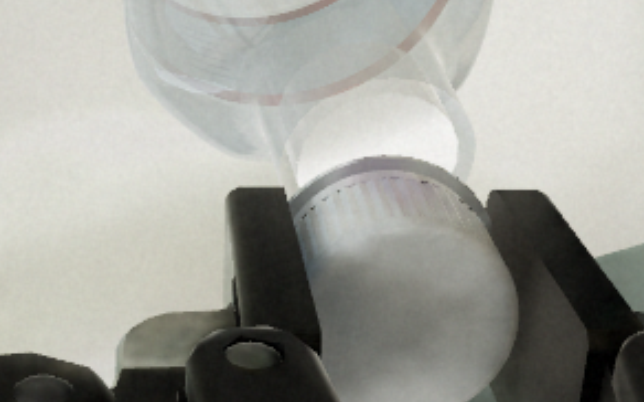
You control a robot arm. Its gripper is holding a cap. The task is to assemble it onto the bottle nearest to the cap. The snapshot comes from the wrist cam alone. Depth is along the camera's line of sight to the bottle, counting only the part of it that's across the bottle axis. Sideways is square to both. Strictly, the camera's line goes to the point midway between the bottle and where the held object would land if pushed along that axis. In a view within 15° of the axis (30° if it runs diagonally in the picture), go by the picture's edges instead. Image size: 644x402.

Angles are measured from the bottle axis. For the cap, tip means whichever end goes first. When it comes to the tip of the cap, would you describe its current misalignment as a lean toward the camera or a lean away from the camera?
Away
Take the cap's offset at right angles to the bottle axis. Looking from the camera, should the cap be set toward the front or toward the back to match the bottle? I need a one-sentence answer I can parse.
It should be set toward the back.
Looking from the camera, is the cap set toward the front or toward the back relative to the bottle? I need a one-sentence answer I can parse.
It is set toward the front.
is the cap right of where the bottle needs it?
no
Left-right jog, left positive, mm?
-4 mm
